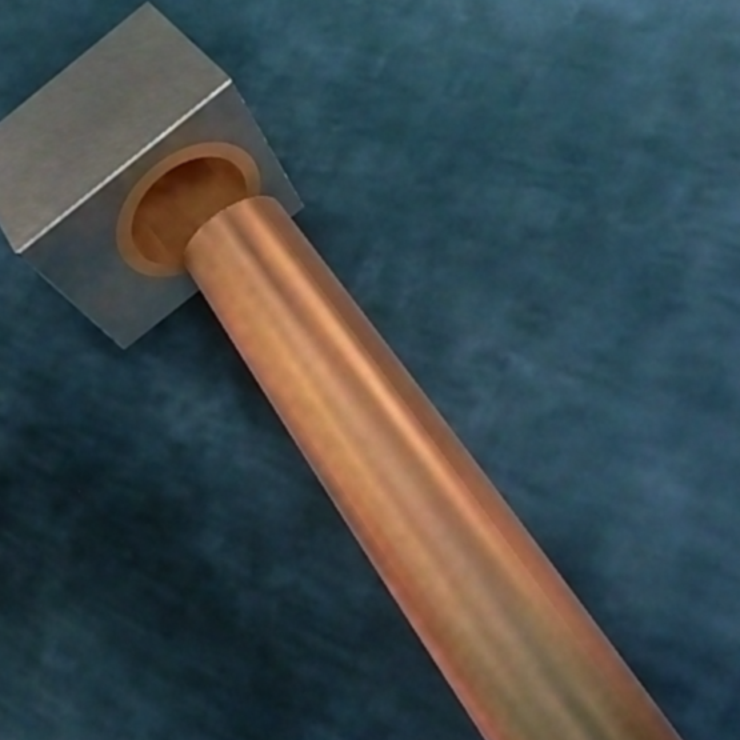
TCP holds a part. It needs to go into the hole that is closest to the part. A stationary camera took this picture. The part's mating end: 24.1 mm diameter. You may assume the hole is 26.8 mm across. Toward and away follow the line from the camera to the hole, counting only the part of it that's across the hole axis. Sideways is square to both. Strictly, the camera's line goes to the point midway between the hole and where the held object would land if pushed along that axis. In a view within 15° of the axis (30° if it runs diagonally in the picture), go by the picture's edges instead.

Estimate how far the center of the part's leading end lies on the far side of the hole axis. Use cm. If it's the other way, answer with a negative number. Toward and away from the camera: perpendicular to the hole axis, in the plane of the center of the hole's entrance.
0.7

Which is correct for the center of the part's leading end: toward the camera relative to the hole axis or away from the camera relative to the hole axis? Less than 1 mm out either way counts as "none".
Away

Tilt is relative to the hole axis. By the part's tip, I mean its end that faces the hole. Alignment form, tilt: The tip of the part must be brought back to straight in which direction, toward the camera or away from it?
The tip must be brought back 15° away from the camera.

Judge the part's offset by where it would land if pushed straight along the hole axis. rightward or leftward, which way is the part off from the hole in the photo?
rightward

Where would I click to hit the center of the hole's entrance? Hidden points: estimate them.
x=190, y=212

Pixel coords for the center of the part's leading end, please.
x=230, y=232

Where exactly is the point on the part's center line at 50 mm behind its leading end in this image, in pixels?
x=372, y=437

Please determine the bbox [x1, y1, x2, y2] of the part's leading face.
[182, 193, 278, 268]

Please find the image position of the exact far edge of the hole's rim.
x=217, y=244

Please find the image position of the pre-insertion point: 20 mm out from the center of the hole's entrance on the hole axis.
x=239, y=272

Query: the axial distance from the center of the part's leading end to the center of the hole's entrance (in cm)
0.5 cm

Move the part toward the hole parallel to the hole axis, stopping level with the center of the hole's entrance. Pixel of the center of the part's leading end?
x=218, y=218
